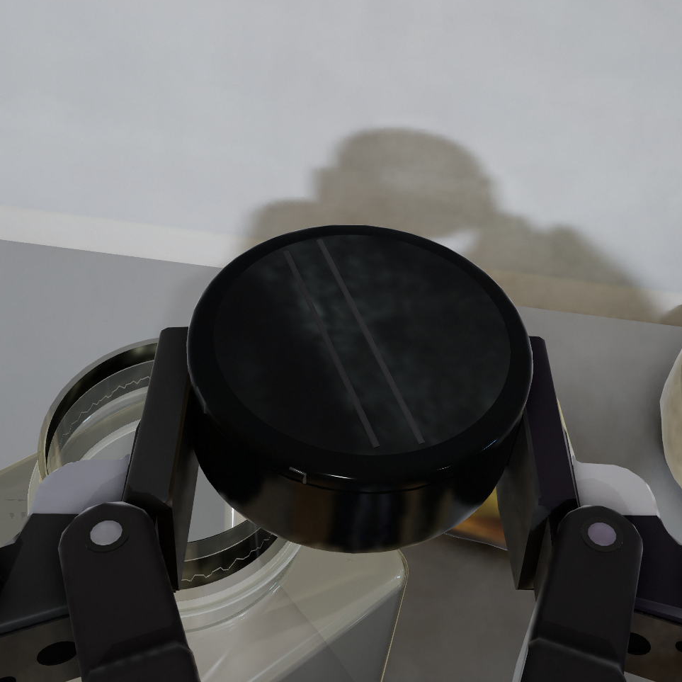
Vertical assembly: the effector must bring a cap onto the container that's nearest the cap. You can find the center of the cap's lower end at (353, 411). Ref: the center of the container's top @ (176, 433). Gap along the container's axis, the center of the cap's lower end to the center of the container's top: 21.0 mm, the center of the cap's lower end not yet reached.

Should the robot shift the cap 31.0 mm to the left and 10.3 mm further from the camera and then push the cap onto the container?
Yes. It's already straight, so go ahead.
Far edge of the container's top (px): (187, 334)
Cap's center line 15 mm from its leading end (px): (362, 351)
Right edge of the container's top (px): (308, 434)
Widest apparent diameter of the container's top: 272 px
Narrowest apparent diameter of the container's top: 214 px
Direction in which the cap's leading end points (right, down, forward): [-0.15, 0.75, 0.64]
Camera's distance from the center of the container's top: 19.4 cm
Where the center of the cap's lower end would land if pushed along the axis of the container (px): (343, 480)
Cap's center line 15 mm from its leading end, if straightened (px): (361, 353)
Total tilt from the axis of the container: 2 degrees
